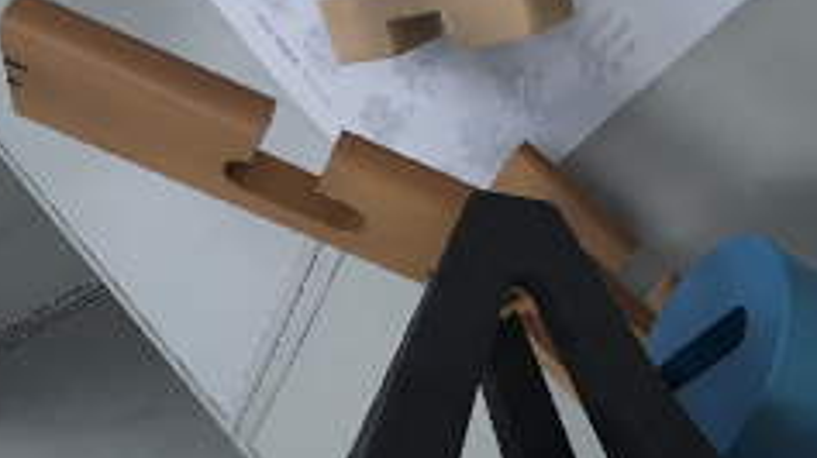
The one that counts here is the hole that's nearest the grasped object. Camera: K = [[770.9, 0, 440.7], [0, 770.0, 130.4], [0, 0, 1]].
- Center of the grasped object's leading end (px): [534, 275]
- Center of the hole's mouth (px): [696, 356]
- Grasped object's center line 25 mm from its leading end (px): [402, 219]
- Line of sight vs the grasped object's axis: 73°
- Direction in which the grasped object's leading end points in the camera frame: [0.91, 0.40, 0.11]
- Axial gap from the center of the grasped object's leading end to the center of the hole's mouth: 31.9 mm
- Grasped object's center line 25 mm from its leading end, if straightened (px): [406, 210]
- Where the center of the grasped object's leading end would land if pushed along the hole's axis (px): [696, 358]
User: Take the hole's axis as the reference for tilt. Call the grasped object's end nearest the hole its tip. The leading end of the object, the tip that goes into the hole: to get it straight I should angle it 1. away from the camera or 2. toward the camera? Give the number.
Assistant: 2
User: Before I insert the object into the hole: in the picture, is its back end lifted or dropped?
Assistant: Dropped
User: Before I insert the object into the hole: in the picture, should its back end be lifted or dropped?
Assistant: Lifted
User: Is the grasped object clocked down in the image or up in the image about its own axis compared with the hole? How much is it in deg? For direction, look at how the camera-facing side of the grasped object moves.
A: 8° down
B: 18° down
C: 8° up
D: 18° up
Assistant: A
